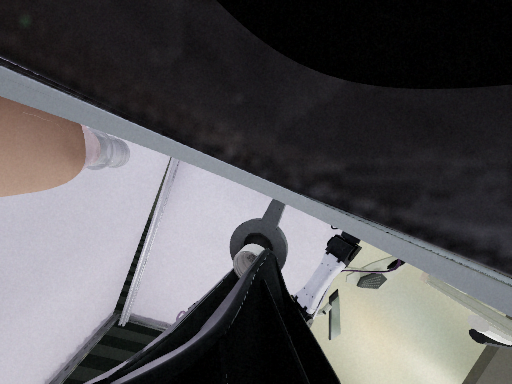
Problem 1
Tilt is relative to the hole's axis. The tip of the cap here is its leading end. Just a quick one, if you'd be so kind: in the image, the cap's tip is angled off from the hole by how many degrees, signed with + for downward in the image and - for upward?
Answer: -12°
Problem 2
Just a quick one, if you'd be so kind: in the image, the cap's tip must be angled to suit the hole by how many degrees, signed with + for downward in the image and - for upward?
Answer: +12°
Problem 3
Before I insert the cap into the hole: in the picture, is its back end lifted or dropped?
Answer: Dropped
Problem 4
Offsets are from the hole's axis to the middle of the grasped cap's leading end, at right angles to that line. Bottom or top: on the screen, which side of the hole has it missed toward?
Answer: bottom
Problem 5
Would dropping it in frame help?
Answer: No
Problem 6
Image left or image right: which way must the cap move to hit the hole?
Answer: Image left
